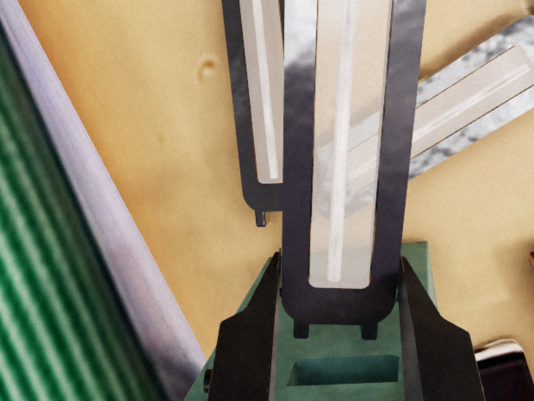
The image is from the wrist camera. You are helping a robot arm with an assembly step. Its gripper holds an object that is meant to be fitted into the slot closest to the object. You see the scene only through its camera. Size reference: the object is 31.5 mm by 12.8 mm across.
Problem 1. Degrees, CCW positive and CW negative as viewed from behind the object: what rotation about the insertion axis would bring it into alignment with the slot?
-11.1°
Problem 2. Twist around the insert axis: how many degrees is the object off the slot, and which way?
11.1°, counterclockwise
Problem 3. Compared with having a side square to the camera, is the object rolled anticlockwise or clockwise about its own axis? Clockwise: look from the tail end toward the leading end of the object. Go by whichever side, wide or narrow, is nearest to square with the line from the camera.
anticlockwise
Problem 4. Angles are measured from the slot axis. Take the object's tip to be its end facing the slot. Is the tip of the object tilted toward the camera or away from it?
away
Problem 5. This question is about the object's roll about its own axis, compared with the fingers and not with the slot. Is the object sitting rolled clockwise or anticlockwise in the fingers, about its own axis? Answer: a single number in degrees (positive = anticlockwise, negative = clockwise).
2.2
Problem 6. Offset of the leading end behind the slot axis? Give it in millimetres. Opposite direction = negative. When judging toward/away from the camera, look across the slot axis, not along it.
-0.3
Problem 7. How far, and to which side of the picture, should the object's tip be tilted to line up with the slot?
11.8° to the right
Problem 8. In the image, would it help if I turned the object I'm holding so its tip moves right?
Yes
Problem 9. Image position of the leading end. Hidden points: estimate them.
x=334, y=331
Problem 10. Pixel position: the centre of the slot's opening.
x=343, y=370
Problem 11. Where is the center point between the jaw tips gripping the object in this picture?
x=337, y=255
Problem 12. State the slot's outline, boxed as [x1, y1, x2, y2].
[286, 354, 399, 386]
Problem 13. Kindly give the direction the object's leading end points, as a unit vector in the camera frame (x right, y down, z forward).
[-0.01, 0.92, 0.40]
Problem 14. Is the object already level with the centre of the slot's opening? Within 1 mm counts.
no
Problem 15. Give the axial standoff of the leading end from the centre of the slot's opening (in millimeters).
13.4 mm
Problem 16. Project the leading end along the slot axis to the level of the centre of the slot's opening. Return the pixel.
x=342, y=370
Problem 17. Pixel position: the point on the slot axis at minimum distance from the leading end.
x=335, y=330
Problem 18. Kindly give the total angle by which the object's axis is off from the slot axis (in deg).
15.3 degrees
